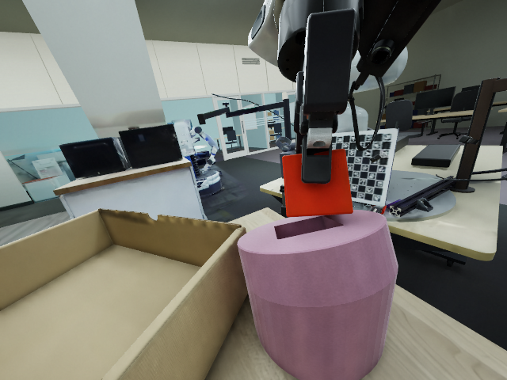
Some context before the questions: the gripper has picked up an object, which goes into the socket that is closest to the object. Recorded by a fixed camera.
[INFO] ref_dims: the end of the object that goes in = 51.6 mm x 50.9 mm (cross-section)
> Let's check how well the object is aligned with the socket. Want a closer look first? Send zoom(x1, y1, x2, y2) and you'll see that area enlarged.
zoom(220, 100, 400, 280)
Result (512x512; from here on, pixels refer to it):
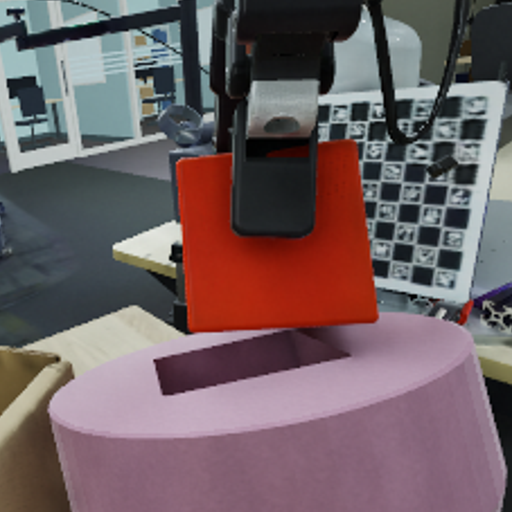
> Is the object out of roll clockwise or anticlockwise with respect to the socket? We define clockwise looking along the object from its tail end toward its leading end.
Clockwise
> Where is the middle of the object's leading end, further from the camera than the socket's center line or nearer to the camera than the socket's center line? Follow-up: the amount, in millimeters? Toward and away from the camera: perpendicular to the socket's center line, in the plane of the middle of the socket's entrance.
Hard to tell from this view: somewhere between 2.0 mm nearer and 12.0 mm further. I'd look again from closer, or from another side.
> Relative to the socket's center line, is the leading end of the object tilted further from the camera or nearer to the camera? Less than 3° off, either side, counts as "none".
Nearer
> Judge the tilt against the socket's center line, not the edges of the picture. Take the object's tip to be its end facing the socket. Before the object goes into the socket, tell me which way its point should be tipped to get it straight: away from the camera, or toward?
Away
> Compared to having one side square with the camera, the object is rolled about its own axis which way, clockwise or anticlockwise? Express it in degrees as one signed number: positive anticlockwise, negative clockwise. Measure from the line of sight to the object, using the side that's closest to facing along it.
7
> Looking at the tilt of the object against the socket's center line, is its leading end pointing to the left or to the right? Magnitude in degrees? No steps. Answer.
Left, 8°
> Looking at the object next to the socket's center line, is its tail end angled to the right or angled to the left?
Right
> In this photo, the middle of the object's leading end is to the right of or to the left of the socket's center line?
Right
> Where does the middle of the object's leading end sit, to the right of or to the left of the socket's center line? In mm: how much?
Right, 12.5 mm
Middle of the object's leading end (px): x=269, y=325
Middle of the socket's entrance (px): x=236, y=357
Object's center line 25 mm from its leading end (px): x=261, y=250
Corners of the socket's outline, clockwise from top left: x=153, y=359, x=290, y=328, x=354, y=355, x=162, y=397
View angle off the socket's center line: 77°
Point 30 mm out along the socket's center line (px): x=214, y=268
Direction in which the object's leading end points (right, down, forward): [0.07, 0.99, -0.12]
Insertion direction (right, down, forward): [0.23, 0.97, -0.03]
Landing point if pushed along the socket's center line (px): x=274, y=348
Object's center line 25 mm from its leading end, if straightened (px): x=251, y=251
